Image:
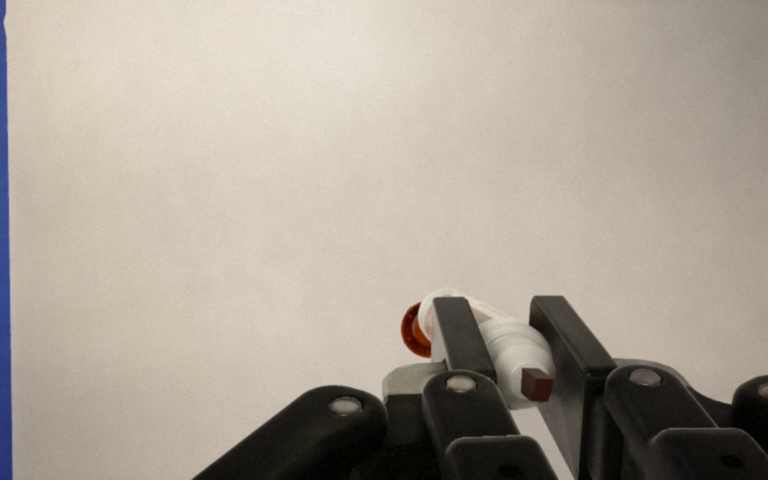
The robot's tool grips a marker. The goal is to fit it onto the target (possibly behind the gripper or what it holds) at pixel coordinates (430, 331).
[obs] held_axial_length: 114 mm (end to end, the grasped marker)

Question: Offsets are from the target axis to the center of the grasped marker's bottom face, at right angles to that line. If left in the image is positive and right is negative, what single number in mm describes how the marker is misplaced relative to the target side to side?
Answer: -4.7 mm
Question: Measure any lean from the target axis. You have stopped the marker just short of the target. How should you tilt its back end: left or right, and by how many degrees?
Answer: Left, 3.8°
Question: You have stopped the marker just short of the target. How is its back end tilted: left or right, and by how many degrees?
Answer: Right, 3.8°
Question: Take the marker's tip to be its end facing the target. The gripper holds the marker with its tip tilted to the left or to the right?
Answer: The tip is tilted to the left.
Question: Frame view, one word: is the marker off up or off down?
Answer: up
